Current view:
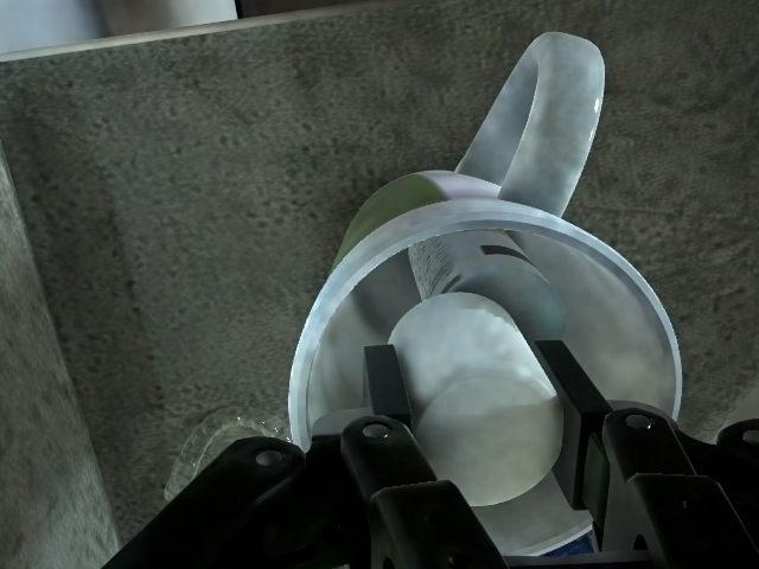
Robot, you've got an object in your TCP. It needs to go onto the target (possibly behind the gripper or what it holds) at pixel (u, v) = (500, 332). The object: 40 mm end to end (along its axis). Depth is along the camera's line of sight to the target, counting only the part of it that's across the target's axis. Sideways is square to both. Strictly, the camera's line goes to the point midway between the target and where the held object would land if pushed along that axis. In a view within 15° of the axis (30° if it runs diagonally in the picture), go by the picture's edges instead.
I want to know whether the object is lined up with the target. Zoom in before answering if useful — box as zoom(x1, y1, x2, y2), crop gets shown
zoom(210, 169, 610, 569)
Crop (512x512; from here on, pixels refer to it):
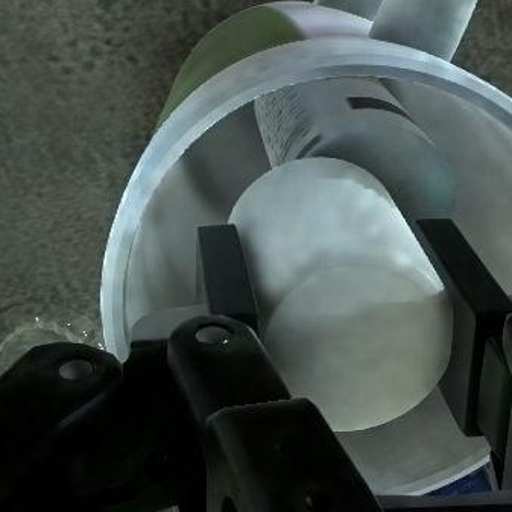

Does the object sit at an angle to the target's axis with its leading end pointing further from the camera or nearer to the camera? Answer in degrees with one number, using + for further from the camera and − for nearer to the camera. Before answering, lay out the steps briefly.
Leading end at (311, 238)
30 mm back along its center line: (340, 315)
If it were straight, that would be at (336, 312)
The difference has a component of 3.9 px further from the camera
At about 5.32 px/mm, that's 3.9 / 5.32 = 0.7 mm
Its rear end leans asin(0.7 / 30) = 1° that way, so its leading end points nearer to the camera
Answer: -1

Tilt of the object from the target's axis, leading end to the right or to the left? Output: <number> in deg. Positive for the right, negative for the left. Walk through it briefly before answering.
Leading end at (311, 238)
30 mm back along its center line: (340, 315)
If it were straight, that would be at (336, 312)
The difference has a component of 3.0 px to the right
At about 6.01 px/mm, that's 3.0 / 6.01 = 0.5 mm
Its rear end leans asin(0.5 / 30) = 1° that way, so its leading end points to the left
Answer: -1
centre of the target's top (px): (372, 208)
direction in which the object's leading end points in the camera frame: [-0.06, -0.33, 0.94]
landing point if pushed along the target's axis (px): (308, 228)
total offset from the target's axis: 13.3 mm
